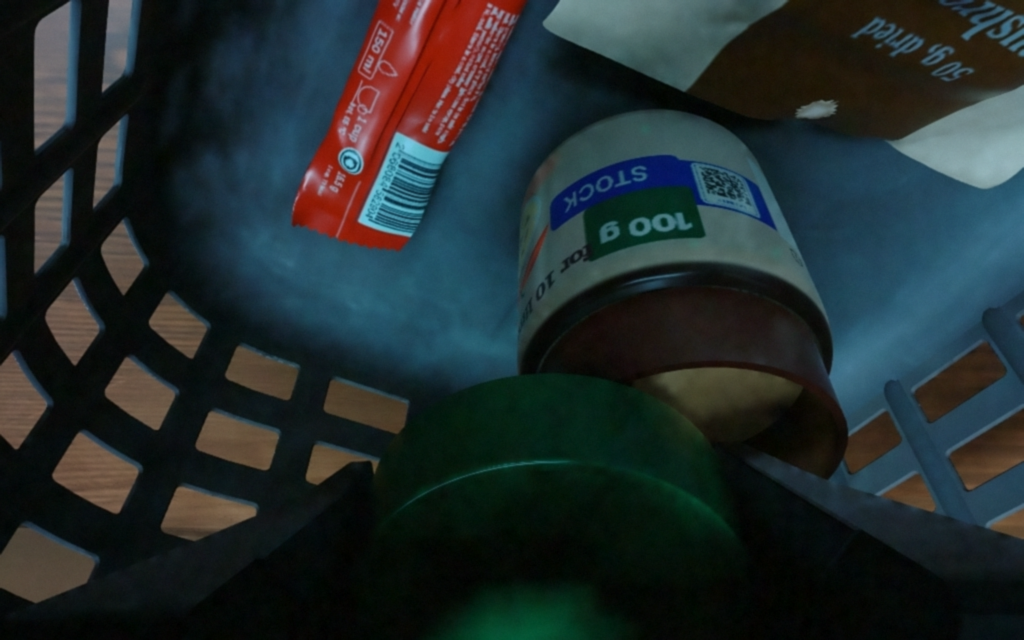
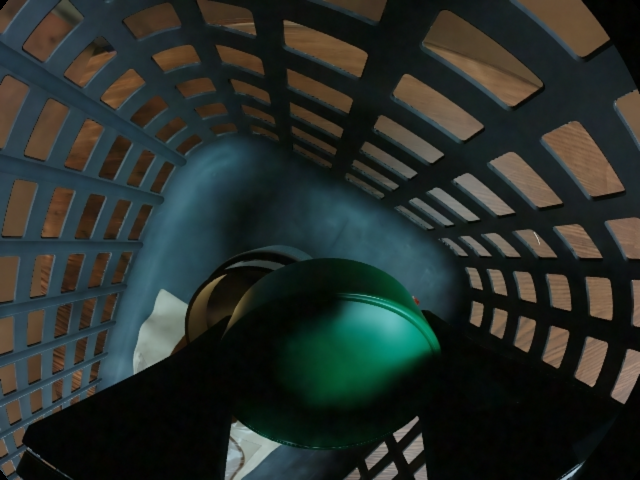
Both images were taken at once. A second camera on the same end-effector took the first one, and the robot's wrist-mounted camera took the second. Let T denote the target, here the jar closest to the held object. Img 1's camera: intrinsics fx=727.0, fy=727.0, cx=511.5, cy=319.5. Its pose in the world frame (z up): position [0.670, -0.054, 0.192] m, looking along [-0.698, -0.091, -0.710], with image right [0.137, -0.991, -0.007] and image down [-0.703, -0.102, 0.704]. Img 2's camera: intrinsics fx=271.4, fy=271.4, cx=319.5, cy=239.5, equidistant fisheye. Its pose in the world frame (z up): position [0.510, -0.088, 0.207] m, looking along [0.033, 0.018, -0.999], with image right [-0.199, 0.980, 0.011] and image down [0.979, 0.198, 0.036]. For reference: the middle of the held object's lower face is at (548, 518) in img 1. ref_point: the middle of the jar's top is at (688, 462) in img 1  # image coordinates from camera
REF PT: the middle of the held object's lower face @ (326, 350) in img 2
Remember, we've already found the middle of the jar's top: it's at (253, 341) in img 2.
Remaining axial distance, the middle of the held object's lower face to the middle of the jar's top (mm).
10.4 mm
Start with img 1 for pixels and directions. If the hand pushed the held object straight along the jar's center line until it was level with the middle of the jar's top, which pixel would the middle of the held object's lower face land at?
(546, 471)
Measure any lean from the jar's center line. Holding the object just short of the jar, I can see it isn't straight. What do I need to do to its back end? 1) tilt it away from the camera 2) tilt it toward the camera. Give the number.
1
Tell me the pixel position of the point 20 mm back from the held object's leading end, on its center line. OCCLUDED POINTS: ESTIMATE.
(550, 609)
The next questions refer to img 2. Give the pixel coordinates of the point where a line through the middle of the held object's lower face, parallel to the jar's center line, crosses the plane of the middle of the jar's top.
(325, 338)
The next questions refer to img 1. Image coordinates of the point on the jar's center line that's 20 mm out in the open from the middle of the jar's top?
(707, 558)
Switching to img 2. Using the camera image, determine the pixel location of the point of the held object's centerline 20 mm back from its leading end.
(329, 393)
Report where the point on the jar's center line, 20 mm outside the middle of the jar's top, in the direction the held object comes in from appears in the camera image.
(240, 365)
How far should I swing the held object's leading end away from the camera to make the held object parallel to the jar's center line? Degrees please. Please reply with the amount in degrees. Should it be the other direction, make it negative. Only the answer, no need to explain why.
13
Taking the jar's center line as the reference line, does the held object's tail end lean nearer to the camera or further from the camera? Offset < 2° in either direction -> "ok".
further
